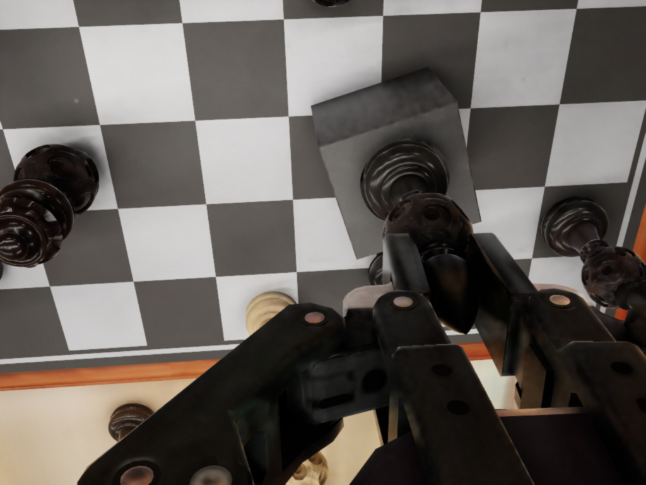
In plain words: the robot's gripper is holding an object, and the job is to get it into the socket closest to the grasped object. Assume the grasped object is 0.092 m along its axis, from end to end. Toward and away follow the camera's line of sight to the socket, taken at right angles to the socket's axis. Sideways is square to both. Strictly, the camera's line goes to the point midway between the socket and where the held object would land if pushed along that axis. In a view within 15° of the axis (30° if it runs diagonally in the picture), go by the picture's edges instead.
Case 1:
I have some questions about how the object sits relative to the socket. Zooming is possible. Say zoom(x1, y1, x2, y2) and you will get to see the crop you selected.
zoom(250, 30, 610, 390)
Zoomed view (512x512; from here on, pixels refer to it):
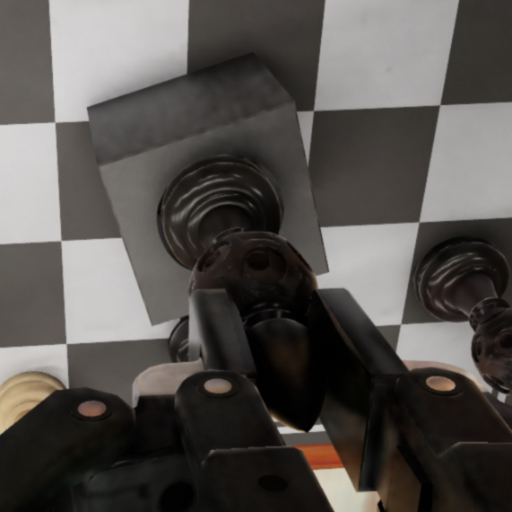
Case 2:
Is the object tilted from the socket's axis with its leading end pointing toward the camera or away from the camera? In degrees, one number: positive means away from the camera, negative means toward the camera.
1.3
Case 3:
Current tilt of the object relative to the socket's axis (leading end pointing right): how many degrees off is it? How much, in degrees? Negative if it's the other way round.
1.3
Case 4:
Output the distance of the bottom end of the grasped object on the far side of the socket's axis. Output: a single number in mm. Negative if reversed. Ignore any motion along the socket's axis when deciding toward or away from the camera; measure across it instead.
-5.4
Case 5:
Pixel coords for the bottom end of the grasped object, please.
(216, 207)
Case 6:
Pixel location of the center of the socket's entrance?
(220, 217)
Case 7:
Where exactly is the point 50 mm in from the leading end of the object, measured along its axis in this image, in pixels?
(253, 307)
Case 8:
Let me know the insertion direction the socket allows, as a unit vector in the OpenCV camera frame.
[-0.07, -0.51, 0.86]
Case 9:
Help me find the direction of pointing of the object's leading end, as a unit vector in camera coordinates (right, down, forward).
[-0.04, -0.50, 0.87]
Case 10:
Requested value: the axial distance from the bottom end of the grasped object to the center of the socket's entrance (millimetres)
4.8 mm
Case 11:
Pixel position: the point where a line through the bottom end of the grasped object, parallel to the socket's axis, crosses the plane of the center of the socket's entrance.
(212, 200)
